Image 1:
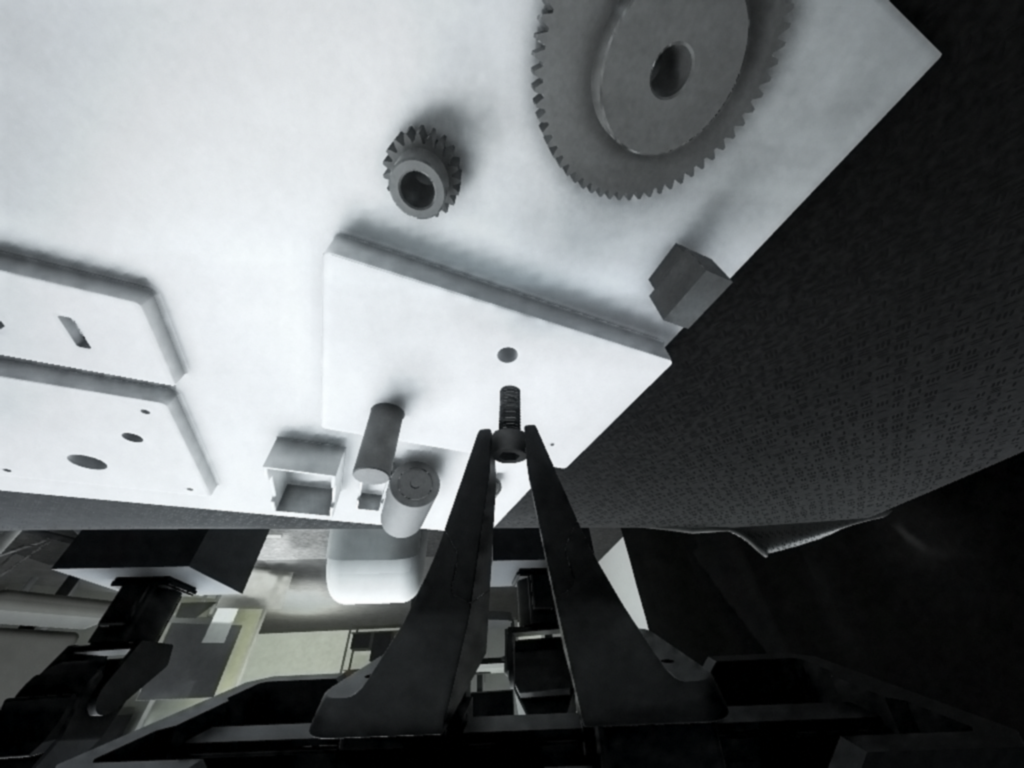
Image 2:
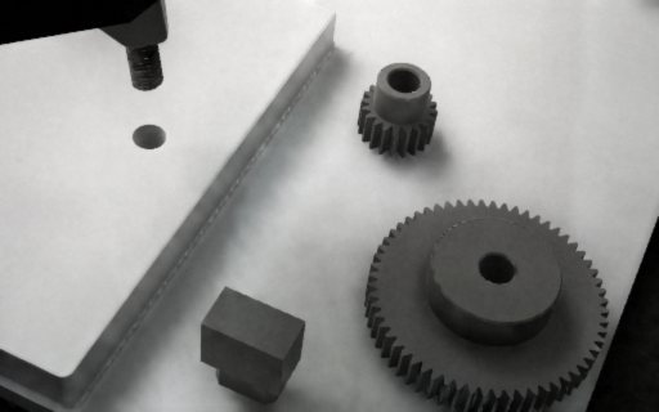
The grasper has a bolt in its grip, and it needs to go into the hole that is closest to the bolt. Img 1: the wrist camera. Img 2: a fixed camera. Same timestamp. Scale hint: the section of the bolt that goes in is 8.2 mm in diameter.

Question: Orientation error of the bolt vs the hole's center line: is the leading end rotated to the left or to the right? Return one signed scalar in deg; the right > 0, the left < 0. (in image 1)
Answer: 3.6
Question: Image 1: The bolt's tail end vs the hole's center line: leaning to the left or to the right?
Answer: left
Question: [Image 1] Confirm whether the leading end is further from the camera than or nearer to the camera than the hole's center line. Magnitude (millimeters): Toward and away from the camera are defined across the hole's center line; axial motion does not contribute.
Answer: 0 mm
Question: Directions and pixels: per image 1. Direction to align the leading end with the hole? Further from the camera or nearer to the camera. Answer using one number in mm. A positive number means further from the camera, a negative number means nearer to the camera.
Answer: 0
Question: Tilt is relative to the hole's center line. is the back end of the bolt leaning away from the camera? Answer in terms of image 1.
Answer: yes
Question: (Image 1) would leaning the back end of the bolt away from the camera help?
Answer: no
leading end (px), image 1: (510, 390)
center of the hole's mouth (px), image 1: (507, 355)
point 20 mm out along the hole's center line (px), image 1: (509, 388)
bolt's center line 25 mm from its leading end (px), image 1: (509, 448)
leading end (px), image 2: (147, 81)
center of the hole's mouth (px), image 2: (149, 136)
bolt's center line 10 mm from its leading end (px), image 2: (142, 51)
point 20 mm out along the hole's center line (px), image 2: (147, 84)
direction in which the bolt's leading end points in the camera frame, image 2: [0.02, 0.69, 0.72]
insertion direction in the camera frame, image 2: [-0.09, 0.64, 0.76]
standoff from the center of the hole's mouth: 21 mm
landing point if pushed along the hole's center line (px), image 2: (149, 136)
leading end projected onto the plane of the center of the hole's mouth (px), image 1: (507, 355)
